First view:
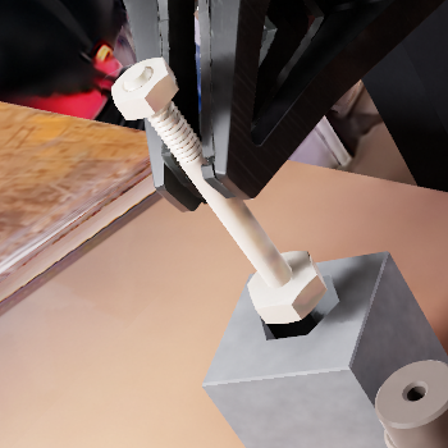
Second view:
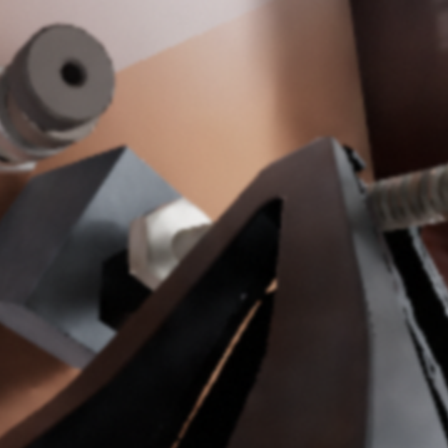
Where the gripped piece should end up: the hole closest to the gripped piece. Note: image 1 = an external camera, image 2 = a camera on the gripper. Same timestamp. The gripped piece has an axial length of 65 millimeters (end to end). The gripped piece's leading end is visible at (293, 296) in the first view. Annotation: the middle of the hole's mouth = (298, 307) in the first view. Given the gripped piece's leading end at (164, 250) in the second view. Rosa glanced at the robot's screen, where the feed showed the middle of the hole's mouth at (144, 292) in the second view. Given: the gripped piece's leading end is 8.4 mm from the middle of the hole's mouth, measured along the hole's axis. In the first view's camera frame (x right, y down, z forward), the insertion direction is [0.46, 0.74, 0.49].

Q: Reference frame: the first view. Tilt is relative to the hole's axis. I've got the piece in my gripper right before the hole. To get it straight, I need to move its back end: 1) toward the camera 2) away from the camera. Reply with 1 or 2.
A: 2
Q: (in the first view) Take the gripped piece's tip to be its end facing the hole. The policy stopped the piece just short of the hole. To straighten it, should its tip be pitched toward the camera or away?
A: Its tip should be pitched toward the camera.
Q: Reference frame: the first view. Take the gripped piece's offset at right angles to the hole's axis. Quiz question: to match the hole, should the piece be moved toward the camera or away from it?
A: Away from it
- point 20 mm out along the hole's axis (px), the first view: (257, 241)
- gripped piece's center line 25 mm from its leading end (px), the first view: (238, 218)
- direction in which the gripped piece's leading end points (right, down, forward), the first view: [0.47, 0.67, 0.57]
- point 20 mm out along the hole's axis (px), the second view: (206, 297)
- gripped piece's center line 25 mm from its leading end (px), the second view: (262, 230)
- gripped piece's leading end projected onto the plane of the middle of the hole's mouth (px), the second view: (141, 251)
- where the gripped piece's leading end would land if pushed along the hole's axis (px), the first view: (310, 323)
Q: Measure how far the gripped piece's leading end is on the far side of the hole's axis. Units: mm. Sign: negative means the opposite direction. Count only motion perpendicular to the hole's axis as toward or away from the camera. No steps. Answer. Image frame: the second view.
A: -1.1
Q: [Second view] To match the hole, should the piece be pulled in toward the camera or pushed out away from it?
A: Pushed out
